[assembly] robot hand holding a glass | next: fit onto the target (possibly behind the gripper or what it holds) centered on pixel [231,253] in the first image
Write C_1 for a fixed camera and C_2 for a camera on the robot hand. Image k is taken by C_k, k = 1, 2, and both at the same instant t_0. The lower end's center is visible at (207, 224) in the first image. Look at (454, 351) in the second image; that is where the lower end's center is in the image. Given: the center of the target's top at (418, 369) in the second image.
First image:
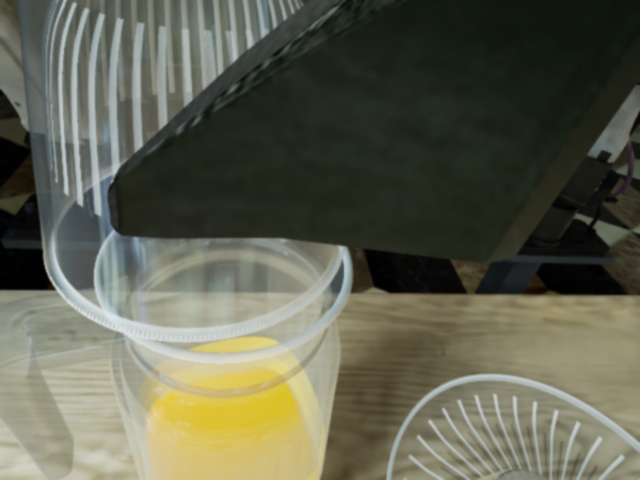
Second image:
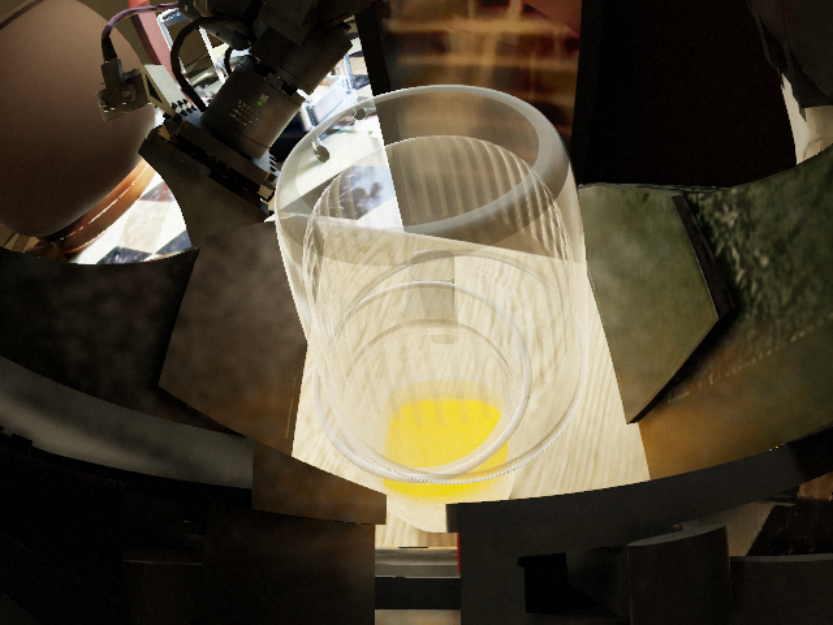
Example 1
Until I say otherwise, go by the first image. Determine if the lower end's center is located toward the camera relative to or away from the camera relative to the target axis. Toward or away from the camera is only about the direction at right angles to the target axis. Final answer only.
Away
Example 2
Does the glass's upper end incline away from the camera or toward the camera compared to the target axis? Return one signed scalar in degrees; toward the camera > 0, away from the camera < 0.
+2
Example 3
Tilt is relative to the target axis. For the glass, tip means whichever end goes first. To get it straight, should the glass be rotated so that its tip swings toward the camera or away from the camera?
Toward the camera
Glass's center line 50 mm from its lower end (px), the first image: (197, 63)
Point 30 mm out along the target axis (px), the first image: (232, 167)
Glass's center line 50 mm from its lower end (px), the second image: (434, 246)
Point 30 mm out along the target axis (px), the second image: (403, 321)
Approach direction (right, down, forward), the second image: [0.14, 0.55, 0.82]
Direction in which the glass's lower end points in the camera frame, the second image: [0.17, 0.57, 0.81]
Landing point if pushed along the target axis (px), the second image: (454, 355)
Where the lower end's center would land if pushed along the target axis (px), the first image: (207, 231)
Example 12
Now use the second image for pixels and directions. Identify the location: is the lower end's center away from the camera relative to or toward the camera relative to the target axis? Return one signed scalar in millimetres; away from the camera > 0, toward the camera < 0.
+2.3
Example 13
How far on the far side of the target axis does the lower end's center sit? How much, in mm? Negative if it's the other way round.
+2.3
